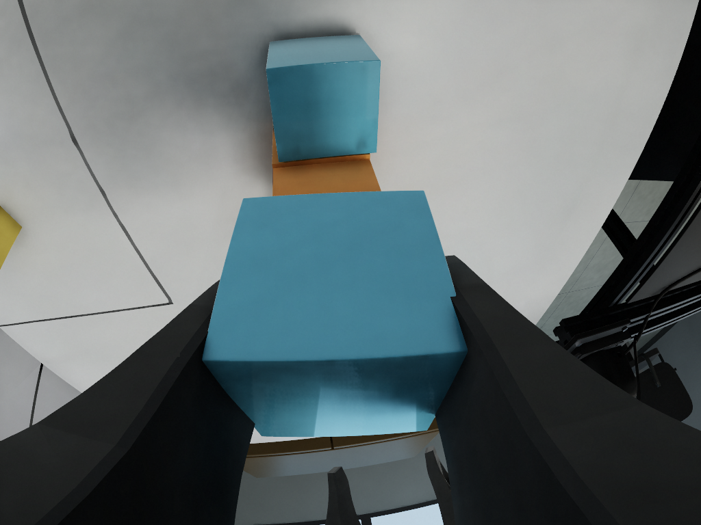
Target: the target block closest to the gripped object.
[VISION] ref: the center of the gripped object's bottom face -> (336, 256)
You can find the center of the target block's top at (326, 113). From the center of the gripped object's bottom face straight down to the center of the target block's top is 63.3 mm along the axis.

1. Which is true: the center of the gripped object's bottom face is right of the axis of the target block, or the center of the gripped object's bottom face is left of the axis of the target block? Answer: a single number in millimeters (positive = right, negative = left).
-5.5
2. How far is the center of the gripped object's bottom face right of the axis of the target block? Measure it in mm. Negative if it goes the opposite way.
-5.5
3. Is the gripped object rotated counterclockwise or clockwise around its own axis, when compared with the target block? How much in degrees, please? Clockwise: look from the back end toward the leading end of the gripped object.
counterclockwise, 1°
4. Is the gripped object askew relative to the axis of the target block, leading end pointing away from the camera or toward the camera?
away
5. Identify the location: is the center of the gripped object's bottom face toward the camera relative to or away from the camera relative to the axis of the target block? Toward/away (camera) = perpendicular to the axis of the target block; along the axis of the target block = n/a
away
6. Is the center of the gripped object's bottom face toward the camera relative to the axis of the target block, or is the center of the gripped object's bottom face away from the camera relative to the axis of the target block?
away
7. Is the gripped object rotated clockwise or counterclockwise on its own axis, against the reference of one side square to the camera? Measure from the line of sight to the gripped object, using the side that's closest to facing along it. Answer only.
counterclockwise
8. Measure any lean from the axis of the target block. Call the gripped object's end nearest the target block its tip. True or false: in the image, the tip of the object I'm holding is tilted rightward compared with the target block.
True
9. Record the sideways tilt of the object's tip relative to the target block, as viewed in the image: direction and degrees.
Right, 6°
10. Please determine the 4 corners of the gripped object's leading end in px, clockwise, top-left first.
(242, 197), (424, 189), (407, 300), (273, 306)
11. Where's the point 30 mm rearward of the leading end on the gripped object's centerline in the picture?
(339, 363)
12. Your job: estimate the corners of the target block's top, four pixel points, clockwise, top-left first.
(265, 68), (381, 59), (377, 153), (278, 163)
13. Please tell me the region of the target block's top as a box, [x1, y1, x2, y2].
[265, 59, 381, 163]
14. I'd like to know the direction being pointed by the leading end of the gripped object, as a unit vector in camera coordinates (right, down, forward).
[-0.04, -0.73, 0.69]
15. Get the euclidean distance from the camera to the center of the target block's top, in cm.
13.8 cm
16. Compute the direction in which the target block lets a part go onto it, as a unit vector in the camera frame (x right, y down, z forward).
[-0.16, -0.75, 0.64]
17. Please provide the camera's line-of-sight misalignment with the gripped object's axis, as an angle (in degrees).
46°
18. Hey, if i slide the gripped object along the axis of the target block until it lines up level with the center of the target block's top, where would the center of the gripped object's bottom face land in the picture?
(315, 134)
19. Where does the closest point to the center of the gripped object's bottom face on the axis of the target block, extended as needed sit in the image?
(354, 230)
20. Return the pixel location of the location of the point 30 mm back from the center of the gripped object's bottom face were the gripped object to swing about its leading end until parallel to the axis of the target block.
(356, 365)
